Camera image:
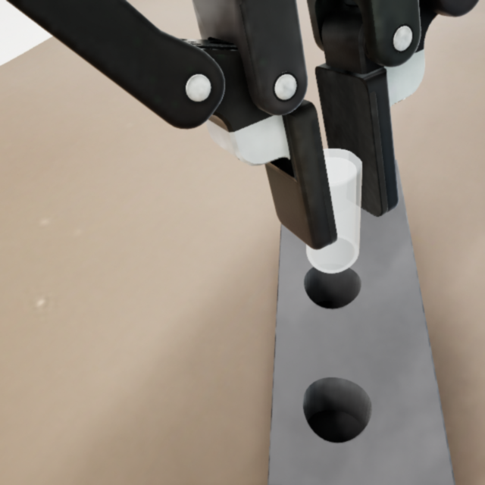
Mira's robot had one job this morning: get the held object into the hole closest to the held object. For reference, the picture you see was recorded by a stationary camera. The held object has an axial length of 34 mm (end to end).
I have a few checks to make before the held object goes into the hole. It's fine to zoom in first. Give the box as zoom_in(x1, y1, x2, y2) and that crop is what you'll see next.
zoom_in(220, 150, 440, 370)
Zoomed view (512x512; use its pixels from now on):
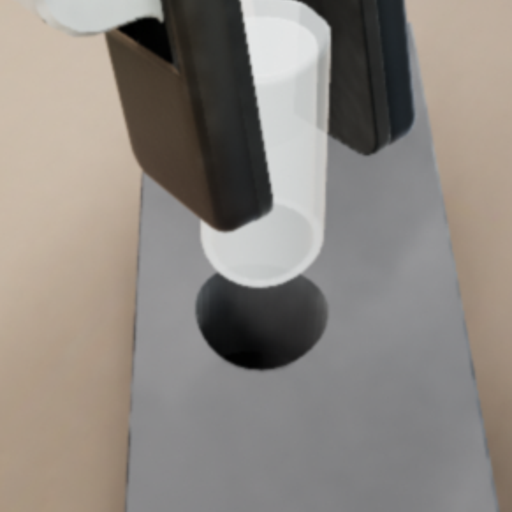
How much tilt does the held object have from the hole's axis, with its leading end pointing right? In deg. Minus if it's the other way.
1
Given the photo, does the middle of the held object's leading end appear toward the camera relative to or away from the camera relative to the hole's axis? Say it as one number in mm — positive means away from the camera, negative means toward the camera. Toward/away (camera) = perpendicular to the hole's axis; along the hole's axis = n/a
4.8
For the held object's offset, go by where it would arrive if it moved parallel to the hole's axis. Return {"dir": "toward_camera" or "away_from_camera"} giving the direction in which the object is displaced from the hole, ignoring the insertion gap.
{"dir": "away_from_camera"}
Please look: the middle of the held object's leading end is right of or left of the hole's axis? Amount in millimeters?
0.4 mm left
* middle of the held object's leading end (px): [260, 238]
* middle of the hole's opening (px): [260, 313]
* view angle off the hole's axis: 37°
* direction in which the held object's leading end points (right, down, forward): [0.12, 0.66, 0.74]
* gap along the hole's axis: 9.7 mm
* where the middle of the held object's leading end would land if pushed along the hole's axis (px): [258, 285]
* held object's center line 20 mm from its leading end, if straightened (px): [265, 127]
